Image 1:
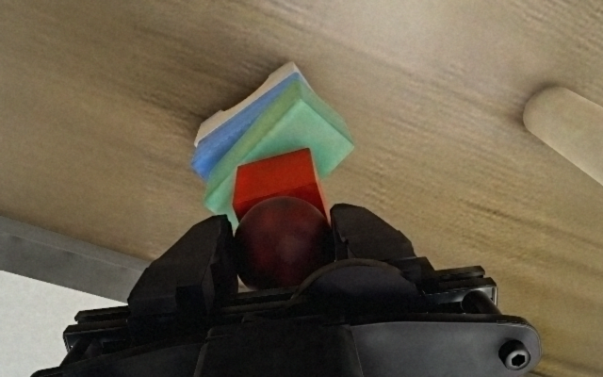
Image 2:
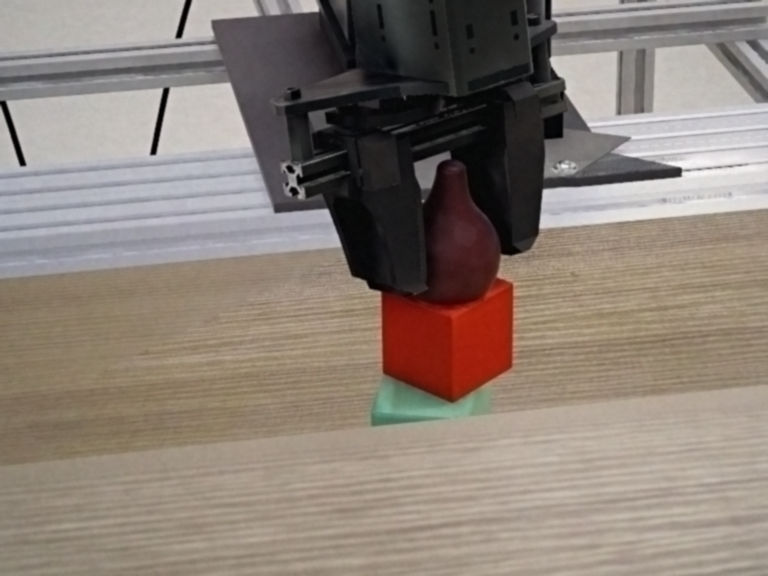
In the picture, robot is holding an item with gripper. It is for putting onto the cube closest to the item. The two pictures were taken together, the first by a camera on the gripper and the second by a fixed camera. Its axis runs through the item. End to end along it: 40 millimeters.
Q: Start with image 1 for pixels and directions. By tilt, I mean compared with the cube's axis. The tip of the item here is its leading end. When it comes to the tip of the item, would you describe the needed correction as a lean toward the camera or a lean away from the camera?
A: Away
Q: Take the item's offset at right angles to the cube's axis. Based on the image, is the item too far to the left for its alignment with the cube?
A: Yes
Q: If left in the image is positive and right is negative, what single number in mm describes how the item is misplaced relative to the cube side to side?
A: +1 mm
